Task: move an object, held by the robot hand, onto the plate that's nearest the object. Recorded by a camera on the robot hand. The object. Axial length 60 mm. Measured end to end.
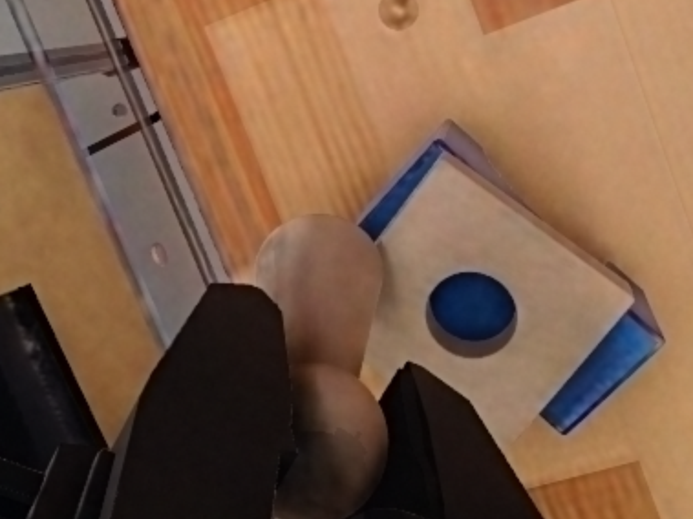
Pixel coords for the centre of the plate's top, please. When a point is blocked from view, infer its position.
(469, 314)
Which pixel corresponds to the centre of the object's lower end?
(319, 271)
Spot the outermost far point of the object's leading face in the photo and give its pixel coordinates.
(299, 325)
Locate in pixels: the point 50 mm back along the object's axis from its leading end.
(312, 441)
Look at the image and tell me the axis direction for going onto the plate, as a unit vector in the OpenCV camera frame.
[0.17, -0.17, 0.97]
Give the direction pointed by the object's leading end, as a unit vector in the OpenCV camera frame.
[-0.03, -0.30, 0.95]
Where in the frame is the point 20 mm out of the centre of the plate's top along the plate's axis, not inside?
(464, 357)
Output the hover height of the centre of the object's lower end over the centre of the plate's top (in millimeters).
8.0 mm
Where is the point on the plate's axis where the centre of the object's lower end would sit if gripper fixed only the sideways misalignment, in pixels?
(467, 330)
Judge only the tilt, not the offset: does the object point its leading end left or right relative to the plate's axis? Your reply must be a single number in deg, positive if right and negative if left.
-13
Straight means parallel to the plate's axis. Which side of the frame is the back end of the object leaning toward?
Right
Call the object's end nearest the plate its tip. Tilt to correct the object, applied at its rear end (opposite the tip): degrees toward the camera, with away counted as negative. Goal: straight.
3°
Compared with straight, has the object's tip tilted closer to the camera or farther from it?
Closer to the camera.
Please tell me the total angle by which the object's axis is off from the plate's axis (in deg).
14°
